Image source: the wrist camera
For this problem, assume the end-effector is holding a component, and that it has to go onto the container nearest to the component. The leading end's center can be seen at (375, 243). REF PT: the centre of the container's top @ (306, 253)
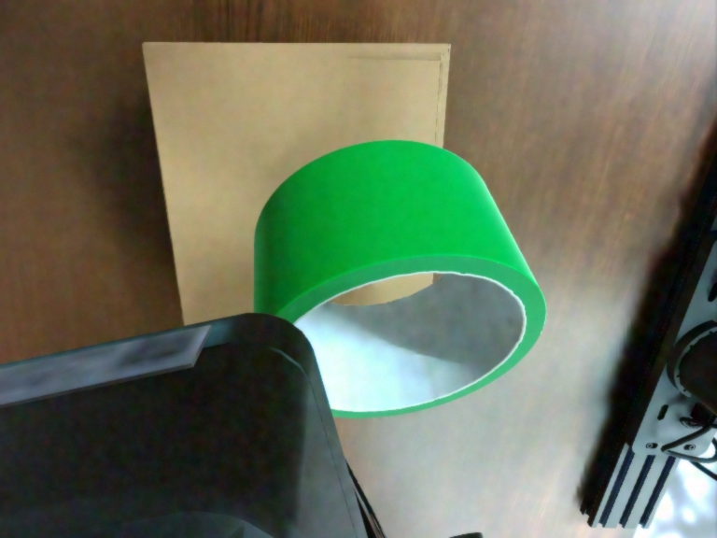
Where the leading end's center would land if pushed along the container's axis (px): (364, 207)
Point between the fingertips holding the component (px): (273, 333)
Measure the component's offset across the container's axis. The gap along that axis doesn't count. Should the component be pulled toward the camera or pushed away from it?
pushed
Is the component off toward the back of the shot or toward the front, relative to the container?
Toward the front
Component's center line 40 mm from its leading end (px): (396, 331)
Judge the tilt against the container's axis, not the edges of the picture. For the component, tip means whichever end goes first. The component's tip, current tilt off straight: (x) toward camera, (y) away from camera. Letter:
x
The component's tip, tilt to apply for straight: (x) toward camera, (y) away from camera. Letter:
y
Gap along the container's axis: 59 mm
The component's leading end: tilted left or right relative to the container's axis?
Left
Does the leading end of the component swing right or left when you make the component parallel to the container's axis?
Right
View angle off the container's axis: 20 deg
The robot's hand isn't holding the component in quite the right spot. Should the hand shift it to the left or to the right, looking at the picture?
It should shift it to the left.
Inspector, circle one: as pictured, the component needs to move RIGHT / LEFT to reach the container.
Left
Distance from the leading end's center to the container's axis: 38 mm
